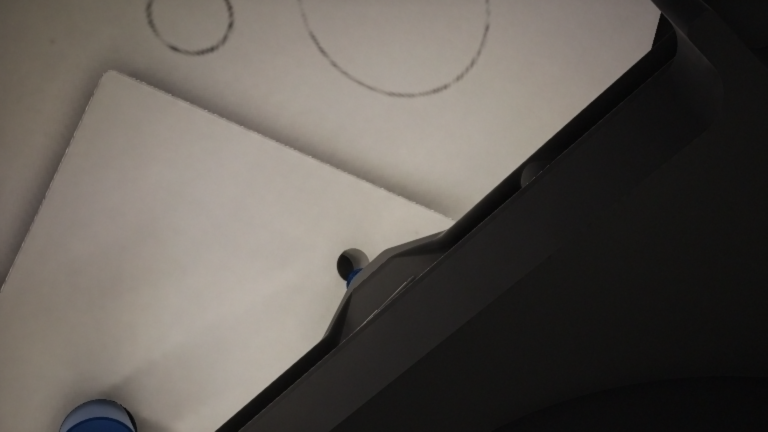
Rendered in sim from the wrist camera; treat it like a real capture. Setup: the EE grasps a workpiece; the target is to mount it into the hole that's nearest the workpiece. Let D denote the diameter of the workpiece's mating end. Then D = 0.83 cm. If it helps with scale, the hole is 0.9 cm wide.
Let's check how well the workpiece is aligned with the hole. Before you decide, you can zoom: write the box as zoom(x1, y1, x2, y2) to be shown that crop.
zoom(300, 230, 410, 340)
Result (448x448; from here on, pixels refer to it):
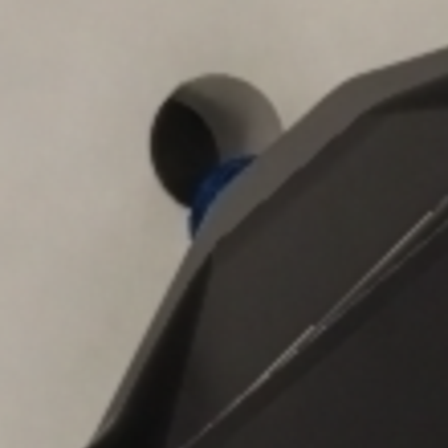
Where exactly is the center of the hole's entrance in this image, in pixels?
[219, 145]
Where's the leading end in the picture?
[249, 221]
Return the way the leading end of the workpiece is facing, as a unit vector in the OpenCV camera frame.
[-0.31, -0.01, 0.95]
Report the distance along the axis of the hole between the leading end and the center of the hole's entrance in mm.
6.8 mm
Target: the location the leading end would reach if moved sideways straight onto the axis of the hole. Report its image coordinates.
[253, 136]
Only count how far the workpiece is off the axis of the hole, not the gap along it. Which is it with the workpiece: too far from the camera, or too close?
Too close to the camera, 1.4 mm.
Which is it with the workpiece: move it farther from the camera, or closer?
Move it farther from the camera, 1.4 mm.
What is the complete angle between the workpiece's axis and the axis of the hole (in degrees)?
9
